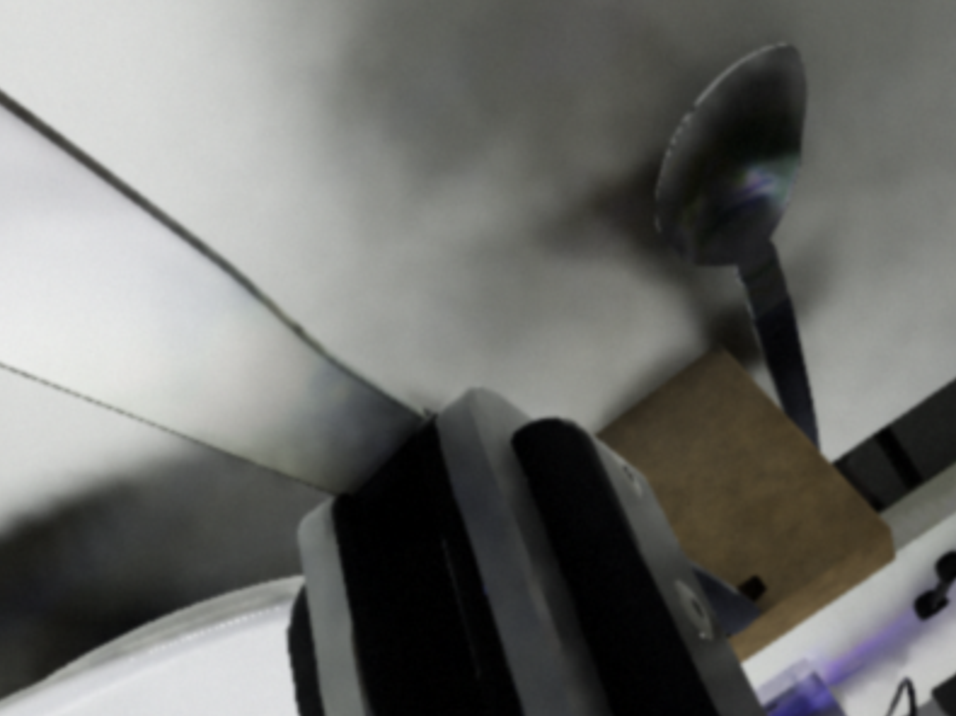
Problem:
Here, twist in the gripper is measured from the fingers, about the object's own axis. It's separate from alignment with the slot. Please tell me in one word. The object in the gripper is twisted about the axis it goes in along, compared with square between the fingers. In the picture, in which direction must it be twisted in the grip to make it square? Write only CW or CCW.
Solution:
CW
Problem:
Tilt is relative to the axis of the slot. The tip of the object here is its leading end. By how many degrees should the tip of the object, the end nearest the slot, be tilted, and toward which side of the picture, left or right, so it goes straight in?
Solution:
4° to the left
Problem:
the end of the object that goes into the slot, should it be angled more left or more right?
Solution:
left
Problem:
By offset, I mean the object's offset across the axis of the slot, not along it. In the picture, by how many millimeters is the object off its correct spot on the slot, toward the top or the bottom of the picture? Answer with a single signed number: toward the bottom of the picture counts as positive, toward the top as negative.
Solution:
+6.1 mm
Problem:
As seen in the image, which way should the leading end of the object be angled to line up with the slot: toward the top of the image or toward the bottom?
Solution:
bottom
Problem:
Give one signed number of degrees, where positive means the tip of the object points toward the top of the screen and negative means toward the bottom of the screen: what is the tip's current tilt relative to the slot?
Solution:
4
